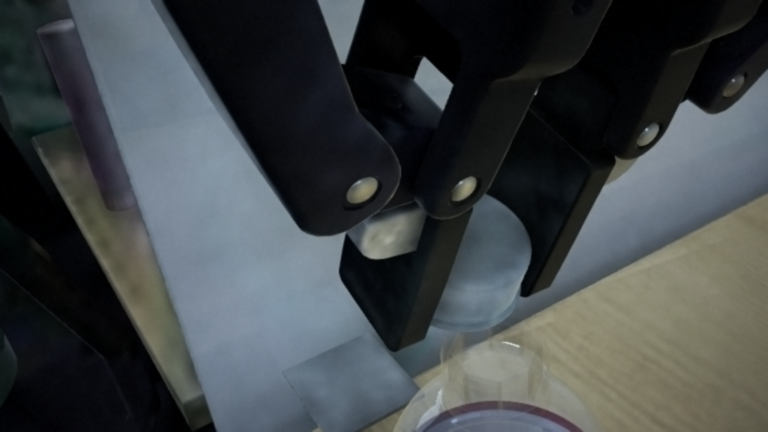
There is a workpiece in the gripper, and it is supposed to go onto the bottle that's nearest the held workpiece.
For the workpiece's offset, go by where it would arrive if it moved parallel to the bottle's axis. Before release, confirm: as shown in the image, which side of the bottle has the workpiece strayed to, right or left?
Left

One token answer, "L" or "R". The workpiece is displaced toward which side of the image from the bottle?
L

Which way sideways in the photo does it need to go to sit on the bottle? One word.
right

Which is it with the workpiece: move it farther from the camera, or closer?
Move it farther from the camera, 8.8 mm.

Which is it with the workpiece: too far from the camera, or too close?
Too close to the camera, 8.8 mm.

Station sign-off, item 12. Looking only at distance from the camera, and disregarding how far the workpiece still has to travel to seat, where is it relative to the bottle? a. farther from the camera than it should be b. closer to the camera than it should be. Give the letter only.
b

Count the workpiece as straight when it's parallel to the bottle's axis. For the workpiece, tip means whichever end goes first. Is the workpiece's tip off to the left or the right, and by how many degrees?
The left, 18°

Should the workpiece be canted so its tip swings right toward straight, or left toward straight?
Right

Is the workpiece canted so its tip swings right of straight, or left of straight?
Left

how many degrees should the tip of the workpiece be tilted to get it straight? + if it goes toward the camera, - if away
+11°
